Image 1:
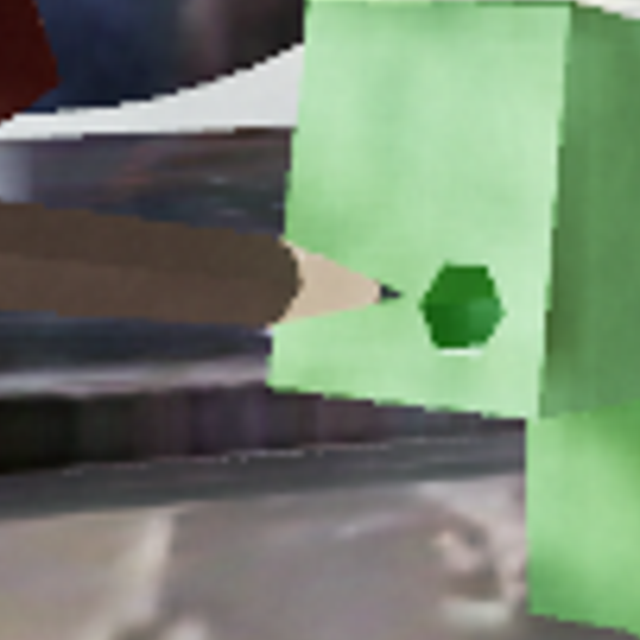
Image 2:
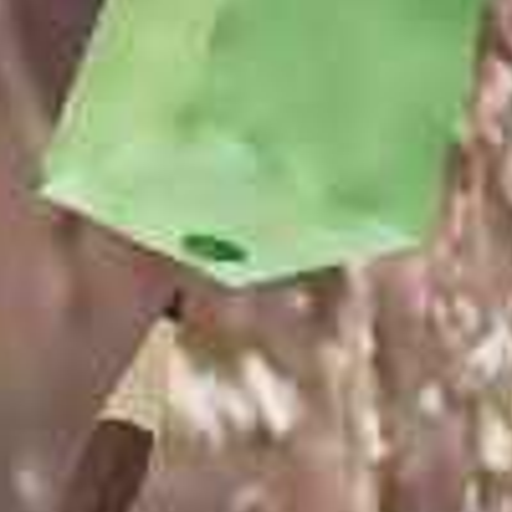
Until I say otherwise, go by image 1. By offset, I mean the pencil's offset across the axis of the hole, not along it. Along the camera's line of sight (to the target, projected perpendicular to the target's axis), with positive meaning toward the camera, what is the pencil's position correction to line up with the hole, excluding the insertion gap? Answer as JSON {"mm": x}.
{"mm": 2.2}
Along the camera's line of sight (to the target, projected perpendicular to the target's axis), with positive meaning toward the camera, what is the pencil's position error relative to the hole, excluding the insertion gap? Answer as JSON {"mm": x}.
{"mm": -2.2}
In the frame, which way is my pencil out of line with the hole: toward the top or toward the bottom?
top
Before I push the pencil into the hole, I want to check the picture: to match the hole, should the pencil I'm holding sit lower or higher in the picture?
lower
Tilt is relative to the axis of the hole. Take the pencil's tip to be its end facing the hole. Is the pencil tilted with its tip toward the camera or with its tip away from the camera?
It's tilted 4° with its tip toward the camera.
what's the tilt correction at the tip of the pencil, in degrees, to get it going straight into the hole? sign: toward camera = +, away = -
-4°
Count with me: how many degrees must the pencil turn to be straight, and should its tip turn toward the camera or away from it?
4 degrees, away from the camera.
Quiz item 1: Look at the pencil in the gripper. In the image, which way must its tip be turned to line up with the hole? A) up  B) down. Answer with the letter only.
A
